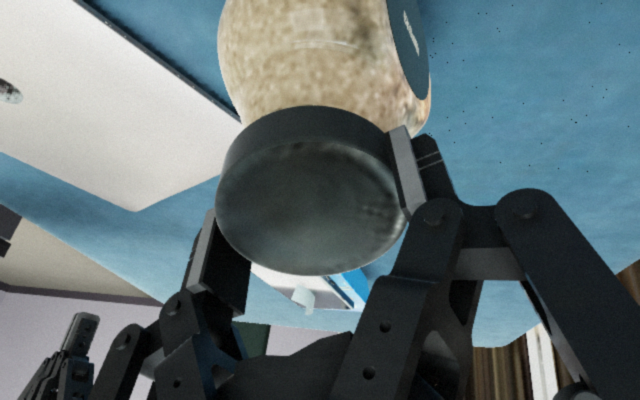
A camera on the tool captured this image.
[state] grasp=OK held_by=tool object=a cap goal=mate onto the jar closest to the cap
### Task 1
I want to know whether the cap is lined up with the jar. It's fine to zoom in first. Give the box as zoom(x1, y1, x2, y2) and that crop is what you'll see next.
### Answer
zoom(130, 40, 410, 320)
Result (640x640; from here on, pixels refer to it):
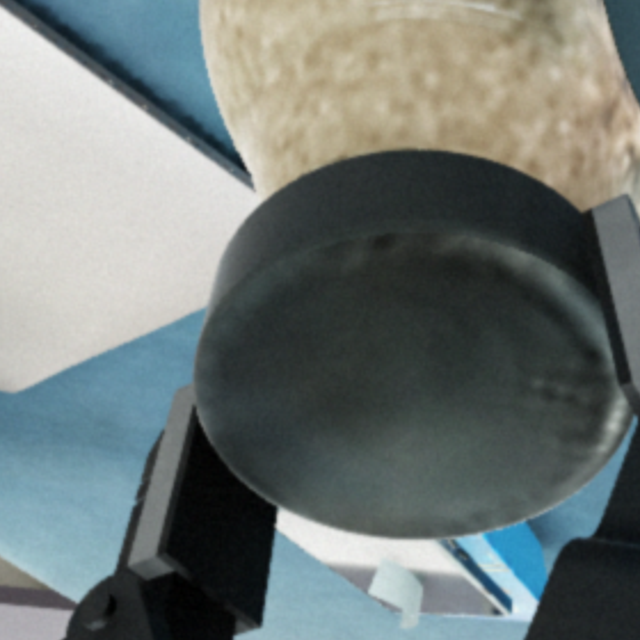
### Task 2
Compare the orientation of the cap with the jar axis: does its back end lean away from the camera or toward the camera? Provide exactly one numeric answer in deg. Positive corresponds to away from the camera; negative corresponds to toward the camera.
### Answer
-18
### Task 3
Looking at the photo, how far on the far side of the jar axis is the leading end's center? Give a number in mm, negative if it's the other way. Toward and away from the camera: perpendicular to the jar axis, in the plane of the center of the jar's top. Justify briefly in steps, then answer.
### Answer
Leading end at (417, 327), jar at (429, 258)
Gap along the axis ≈ 13.5 mm
Pushed straight on, it lands at (428, 259)
Its miss has a component of 1.1 px away from the camera
Scale that way ≈ 3.43 px/mm
Offset = 1.1 / 3.43 = 0.3 mm
So: 0.3
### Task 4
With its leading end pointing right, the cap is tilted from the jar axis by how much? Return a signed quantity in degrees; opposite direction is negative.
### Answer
-6
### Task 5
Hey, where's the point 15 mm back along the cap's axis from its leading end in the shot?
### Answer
(417, 393)
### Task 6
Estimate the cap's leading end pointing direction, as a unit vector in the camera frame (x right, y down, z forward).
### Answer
[-0.01, -0.69, 0.72]
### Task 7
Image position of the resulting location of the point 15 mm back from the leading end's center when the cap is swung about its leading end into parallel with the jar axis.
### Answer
(404, 410)
